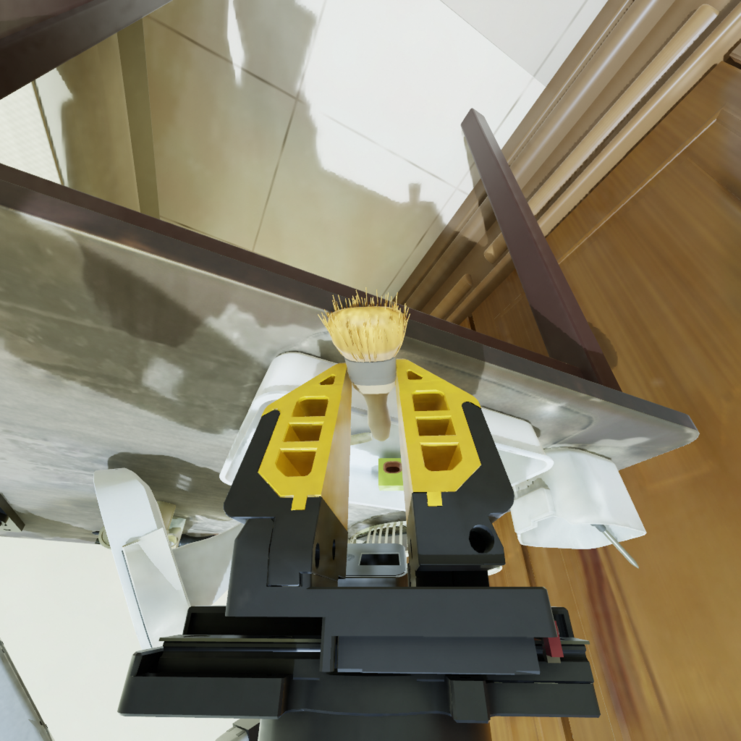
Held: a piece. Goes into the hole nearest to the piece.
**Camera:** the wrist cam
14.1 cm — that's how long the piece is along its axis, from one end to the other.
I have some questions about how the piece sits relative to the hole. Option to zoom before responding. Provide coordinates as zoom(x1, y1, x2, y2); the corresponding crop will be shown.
zoom(340, 410, 440, 510)
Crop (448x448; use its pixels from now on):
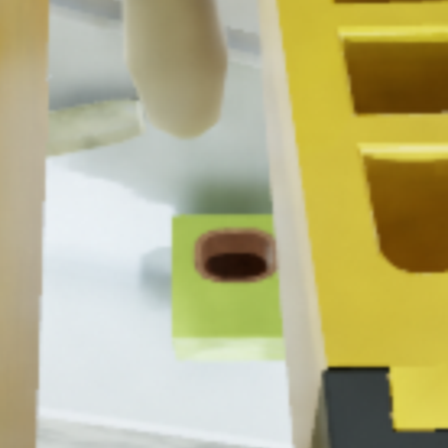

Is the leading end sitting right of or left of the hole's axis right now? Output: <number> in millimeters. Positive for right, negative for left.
-7.5

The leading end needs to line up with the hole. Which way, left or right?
right

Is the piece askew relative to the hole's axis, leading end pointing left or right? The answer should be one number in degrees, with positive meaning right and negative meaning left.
+1

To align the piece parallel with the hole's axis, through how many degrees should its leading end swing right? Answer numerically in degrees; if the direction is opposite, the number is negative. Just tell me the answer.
-1

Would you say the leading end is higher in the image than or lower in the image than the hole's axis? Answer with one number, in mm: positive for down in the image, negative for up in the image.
+4.5
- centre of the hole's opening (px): [236, 255]
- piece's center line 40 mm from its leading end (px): [173, 34]
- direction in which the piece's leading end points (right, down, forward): [0.06, 0.43, 0.90]
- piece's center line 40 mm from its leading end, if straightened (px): [178, 38]
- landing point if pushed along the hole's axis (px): [200, 277]
